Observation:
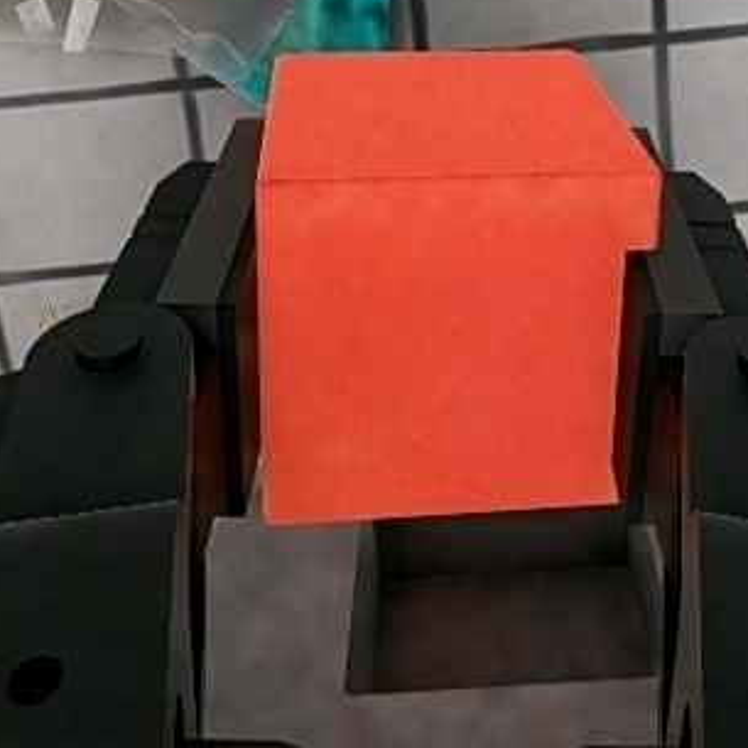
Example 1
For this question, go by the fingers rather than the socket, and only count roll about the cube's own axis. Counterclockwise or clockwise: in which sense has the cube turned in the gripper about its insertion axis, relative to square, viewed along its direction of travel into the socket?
Counterclockwise

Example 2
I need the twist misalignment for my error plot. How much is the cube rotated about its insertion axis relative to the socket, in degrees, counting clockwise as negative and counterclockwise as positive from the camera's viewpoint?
6.1°

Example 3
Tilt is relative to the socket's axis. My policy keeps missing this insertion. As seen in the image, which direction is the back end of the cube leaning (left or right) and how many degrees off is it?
Right, 5.3 degrees

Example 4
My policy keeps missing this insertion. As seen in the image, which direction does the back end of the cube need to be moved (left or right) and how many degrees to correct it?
Left, 5.3 degrees

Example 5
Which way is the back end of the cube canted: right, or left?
It's canted right.

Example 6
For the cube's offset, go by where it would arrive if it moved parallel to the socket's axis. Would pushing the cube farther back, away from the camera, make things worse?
No

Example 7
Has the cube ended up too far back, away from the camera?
No

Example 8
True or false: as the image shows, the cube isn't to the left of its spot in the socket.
False

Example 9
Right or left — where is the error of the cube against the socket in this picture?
Left
